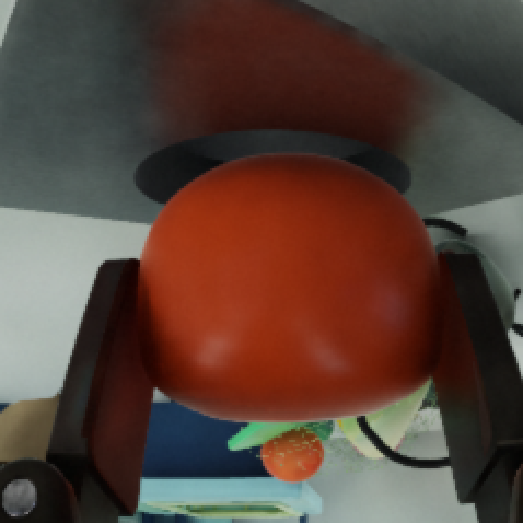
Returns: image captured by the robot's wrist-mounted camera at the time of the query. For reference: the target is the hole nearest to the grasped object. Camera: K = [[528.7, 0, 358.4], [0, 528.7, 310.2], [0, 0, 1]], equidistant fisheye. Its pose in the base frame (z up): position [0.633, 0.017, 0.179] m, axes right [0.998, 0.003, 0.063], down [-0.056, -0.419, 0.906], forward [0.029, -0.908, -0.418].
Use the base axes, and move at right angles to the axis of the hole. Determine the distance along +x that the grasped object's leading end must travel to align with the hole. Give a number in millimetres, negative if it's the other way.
-3
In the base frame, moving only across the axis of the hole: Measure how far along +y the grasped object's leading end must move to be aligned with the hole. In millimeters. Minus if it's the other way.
-5
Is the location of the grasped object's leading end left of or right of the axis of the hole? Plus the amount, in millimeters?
Right, 3 mm
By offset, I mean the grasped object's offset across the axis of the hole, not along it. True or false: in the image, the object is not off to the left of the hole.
True
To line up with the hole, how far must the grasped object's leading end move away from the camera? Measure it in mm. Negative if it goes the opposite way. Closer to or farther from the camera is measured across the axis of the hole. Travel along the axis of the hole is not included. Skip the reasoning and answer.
+6
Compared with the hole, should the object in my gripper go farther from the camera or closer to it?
It should go farther from the camera.
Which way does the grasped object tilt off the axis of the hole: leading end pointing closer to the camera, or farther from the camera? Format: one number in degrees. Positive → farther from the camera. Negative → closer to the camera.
-1
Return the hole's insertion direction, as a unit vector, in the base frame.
[0.03, 0.34, -0.94]
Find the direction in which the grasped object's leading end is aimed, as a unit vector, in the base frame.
[0.03, 0.36, -0.93]
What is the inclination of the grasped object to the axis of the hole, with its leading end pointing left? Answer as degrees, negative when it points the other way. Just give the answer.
0
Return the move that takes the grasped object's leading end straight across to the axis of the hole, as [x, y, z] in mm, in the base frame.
[-3.4, -5.0, -2.0]
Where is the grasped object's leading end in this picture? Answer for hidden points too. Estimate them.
(287, 180)
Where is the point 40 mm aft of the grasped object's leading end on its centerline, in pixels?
(290, 391)
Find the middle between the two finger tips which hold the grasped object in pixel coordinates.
(289, 283)
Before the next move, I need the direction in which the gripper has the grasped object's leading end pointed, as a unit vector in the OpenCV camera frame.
[-0.03, -1.00, 0.07]
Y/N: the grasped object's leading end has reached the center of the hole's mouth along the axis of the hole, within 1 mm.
Yes
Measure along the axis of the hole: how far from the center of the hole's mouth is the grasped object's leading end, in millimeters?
1 mm
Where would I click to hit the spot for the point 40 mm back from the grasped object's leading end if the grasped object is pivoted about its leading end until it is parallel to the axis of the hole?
(289, 391)
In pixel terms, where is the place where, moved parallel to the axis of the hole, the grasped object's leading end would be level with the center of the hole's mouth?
(287, 176)
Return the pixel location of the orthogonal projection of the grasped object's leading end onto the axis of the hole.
(273, 189)
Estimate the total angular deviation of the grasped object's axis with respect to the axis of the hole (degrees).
1°
